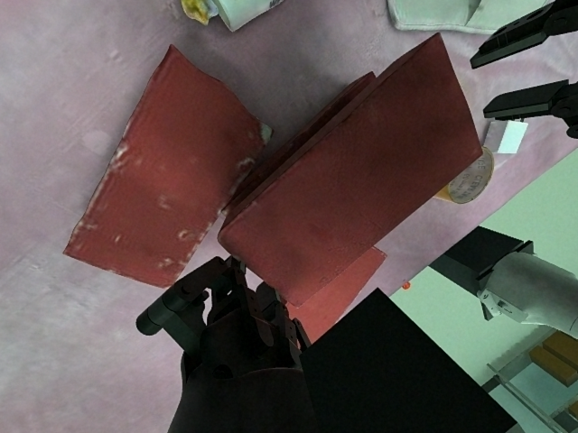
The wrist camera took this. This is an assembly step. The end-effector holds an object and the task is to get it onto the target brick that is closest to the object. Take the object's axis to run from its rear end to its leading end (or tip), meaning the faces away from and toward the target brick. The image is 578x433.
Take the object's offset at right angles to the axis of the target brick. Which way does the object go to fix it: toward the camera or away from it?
Toward the camera, 5.7 mm.
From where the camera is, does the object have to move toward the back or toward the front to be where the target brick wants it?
front
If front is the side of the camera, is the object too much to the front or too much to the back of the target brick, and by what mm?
Too much to the back, 5.7 mm.
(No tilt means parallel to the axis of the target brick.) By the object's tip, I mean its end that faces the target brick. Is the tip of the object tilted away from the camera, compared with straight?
Yes
